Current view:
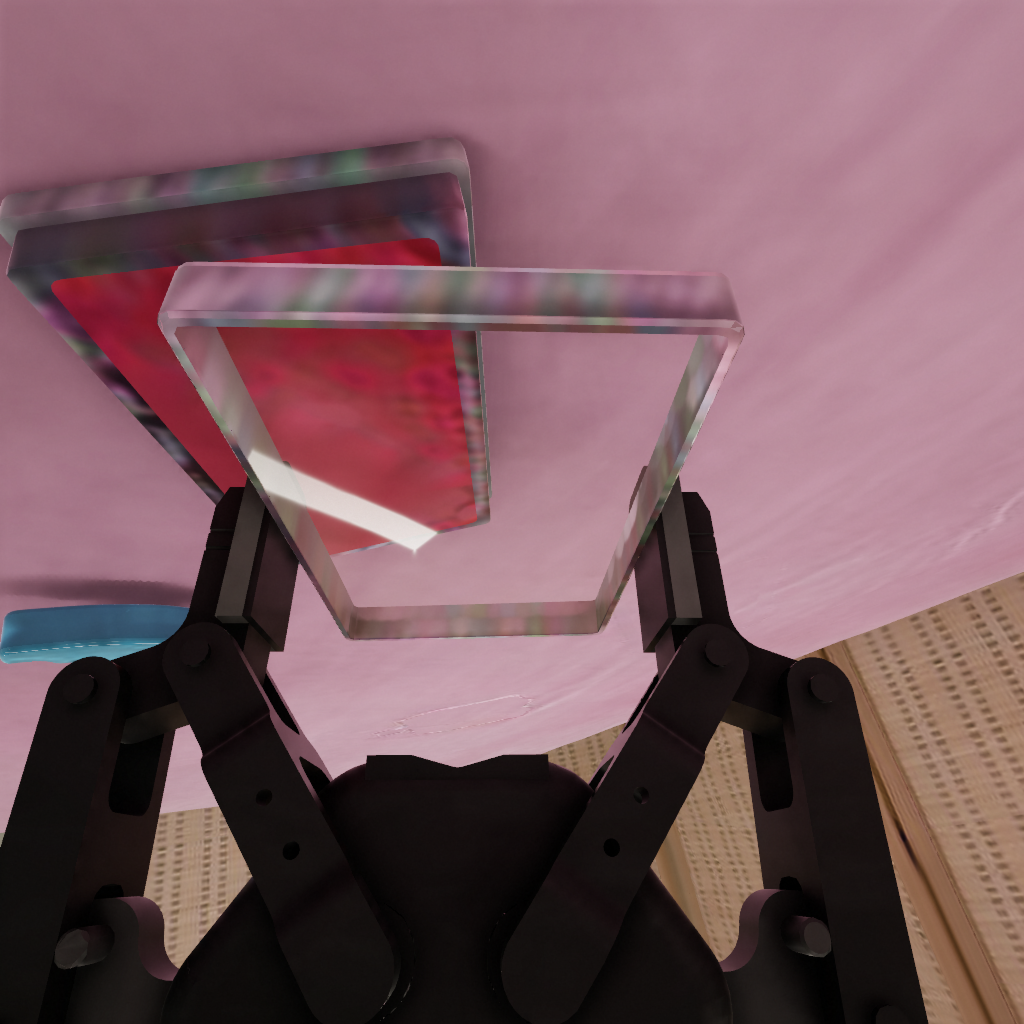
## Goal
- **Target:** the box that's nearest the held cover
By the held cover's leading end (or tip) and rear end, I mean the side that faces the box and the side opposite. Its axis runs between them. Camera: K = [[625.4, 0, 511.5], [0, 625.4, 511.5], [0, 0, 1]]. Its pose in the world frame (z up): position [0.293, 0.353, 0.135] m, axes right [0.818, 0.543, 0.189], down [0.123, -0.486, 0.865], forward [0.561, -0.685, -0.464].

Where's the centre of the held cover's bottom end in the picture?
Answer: (470, 504)
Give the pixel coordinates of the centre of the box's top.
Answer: (337, 447)
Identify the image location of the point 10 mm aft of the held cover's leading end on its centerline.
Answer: (469, 542)
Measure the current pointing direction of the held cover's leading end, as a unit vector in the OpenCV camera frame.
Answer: [-0.01, -0.86, 0.51]
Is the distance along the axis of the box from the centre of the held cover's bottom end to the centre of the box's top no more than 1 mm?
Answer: no
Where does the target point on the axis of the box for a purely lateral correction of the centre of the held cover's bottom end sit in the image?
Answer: (344, 535)
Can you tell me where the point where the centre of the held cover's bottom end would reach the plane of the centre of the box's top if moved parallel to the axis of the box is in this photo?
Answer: (454, 417)
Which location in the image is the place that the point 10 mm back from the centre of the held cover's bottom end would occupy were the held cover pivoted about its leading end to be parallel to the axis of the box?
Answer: (477, 542)
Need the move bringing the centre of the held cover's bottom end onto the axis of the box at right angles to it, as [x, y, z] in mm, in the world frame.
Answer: [-22.2, -20.6, 0.0]
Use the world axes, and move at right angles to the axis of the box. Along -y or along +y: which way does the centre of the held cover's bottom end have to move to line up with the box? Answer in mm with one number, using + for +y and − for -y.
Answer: -21
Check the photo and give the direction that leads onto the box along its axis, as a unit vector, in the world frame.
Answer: [0.00, 0.00, -1.00]
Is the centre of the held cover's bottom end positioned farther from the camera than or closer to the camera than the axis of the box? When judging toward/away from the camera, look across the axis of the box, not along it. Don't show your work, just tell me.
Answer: closer
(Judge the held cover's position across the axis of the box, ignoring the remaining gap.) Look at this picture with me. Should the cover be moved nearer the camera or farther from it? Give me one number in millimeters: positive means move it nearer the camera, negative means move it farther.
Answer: -7 mm
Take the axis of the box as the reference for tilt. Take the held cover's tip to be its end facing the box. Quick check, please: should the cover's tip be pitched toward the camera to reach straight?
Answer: Yes
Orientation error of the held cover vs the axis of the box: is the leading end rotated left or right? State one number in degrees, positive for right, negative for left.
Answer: 11
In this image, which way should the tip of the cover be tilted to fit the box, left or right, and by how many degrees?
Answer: Left, 11 degrees
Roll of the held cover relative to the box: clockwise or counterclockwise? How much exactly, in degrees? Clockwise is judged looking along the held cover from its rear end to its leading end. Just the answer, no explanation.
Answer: clockwise, 3 deg
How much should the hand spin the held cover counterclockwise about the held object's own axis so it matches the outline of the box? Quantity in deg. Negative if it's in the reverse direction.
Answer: 3
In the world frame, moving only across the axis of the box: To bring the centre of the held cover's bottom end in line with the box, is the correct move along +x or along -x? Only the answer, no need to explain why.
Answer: -x
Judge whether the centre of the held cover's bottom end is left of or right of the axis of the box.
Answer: right
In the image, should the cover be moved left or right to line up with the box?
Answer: Left
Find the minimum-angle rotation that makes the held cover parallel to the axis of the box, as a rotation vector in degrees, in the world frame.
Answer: [-4, 10, 0]
